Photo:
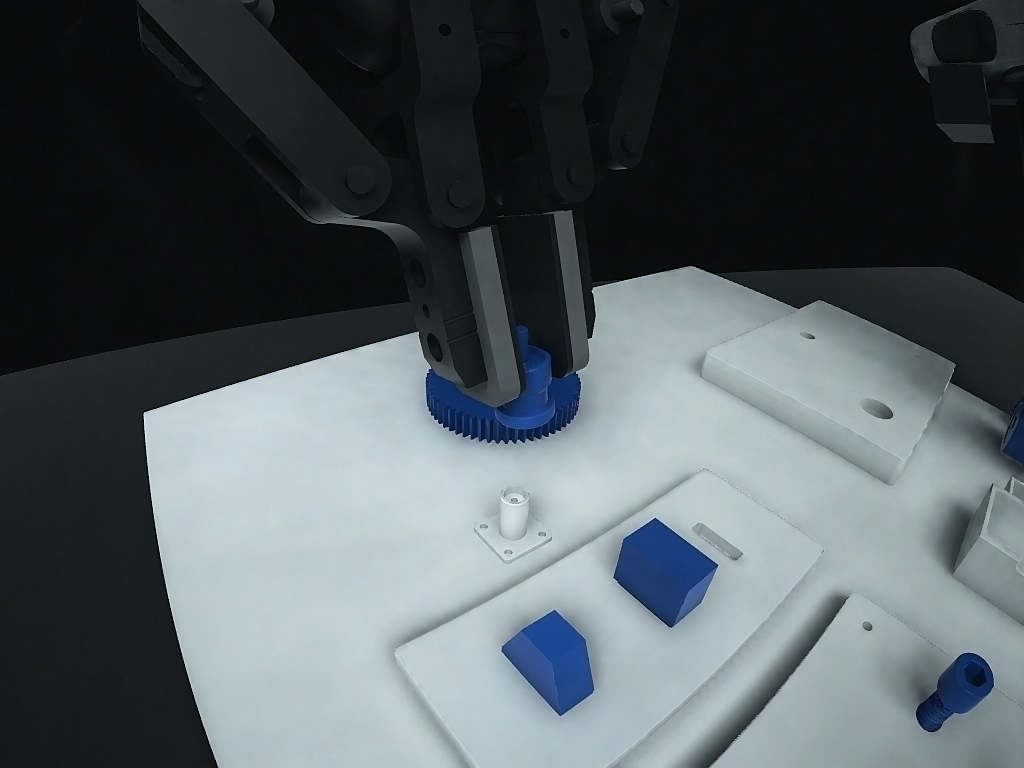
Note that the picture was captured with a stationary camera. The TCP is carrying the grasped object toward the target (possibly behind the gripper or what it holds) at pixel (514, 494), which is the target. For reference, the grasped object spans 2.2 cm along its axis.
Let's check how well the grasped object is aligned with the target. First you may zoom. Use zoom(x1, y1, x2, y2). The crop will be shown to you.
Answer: zoom(370, 240, 670, 540)
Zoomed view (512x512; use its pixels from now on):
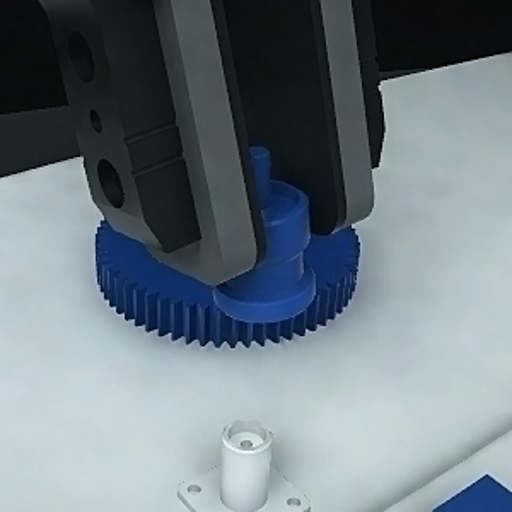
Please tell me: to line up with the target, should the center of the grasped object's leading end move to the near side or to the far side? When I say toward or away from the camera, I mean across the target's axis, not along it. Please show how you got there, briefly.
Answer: Bottom at (264, 295), target at (247, 434)
Gap along the axis ≈ 29.0 mm
Pushed straight on, it lands at (255, 444)
Its miss has a component of 9.1 px to the near side
Scale that way ≈ 4.18 px/mm
Offset = 9.1 / 4.18 = 2.2 mm
Answer: Far side
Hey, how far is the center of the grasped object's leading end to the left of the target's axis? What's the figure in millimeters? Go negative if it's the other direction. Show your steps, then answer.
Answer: Bottom at (264, 295), target at (247, 434)
Gap along the axis ≈ 29.0 mm
Pushed straight on, it lands at (255, 444)
Its miss has a component of 8.7 px right
Scale that way ≈ 6.17 px/mm
Offset = 8.7 / 6.17 = 1.4 mm
Answer: -1.4
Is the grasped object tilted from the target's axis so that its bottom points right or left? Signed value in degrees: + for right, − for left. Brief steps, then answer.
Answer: Bottom at (264, 295)
20 mm back along its center line: (256, 168)
If it were straight, that would be at (271, 168)
The difference has a component of 15.3 px left
At about 7.64 px/mm, that's 15.3 / 7.64 = 2.0 mm
Its rear end leans asin(2.0 / 20) = 6° that way, so its bottom points right
Answer: 6
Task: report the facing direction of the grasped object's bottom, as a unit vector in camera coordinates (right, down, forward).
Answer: [0.06, 0.86, 0.51]
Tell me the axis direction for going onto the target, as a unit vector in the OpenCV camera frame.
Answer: [-0.04, 0.86, 0.51]
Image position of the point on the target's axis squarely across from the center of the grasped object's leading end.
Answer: (255, 286)
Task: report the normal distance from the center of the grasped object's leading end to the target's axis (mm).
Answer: 2.6 mm
